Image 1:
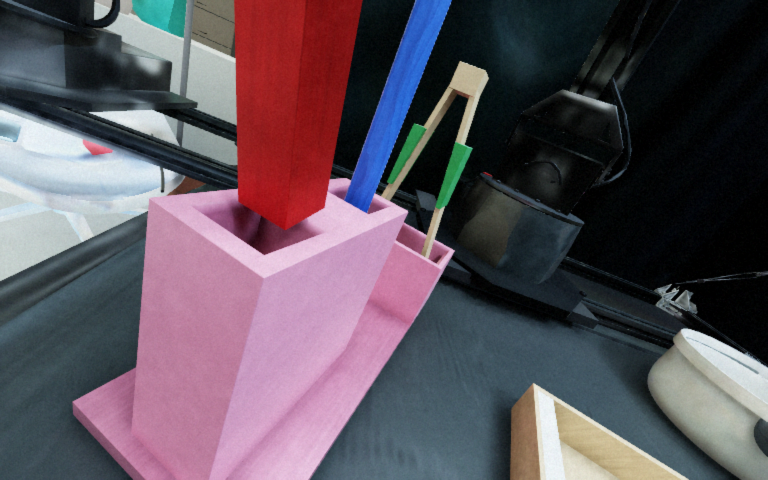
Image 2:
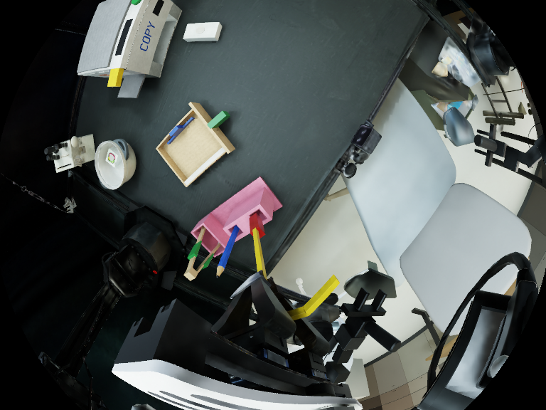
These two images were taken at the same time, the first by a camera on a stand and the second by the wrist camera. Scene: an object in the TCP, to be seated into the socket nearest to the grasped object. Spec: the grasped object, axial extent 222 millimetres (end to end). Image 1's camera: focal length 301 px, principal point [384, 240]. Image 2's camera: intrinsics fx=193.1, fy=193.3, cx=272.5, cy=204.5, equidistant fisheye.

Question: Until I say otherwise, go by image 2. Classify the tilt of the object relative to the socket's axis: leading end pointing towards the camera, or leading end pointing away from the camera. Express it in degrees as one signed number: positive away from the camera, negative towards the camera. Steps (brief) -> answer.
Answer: Leading end at [255, 218]
50 mm back along its center line: [257, 230]
If it were straight, that would be at [250, 235]
The difference has a component of 5.5 px towards the camera
At about 0.59 px/mm, that's 5.5 / 0.59 = 9.3 mm
Its rear end leans asin(9.3 / 50) = 11° that way, so its leading end points away from the camera
Answer: 11
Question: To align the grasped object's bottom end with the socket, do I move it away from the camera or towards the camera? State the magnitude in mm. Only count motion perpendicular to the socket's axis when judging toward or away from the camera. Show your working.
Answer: Image 2: leading end at [255, 218], socket at [257, 217]
Image 1: leading end at [283, 205], socket at [264, 220]
Let g be the gap along the axis, d the offset away from image 2's camera, and s the offset to the right in image 2
s ≈ -3.4 mm
In image 2 it looks 3.4 mm out along the axis: 0.48 g + 0.88 d + 0.01 s = 3.4
In image 1 it looks 4.7 mm out along the axis: 0.89 g + 0.45 d + 0.01 s = 4.7
Solving: g = 4.6 mm, d = 1.4 mm
Answer: 1.4 mm towards
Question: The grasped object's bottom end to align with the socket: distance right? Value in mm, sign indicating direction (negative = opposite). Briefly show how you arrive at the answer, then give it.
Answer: Leading end at [255, 218], socket at [257, 217]
Gap along the axis ≈ 4.6 mm
Pushed straight in, it lands at [255, 217]
Its miss has a component of 2.1 px left
Scale that way ≈ 0.61 px/mm
Offset = 2.1 / 0.61 = 3.4 mm
Answer: 3.4
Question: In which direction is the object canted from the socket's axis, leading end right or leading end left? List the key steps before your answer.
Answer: Leading end at [255, 218]
50 mm back along its center line: [257, 230]
If it were straight, that would be at [250, 235]
The difference has a component of 5.3 px right
At about 0.72 px/mm, that's 5.3 / 0.72 = 7.4 mm
Its rear end leans asin(7.4 / 50) = 9° that way, so its leading end points left
Answer: left
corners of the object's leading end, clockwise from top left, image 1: [237, 202], [282, 184], [325, 208], [284, 231]
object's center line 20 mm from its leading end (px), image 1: [290, 128]
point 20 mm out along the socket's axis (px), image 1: [283, 143]
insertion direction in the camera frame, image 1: [-0.37, 0.84, 0.39]
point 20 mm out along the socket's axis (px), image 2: [256, 223]
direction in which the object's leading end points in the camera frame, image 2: [-0.14, -0.28, 0.95]
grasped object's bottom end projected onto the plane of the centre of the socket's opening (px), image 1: [279, 221]
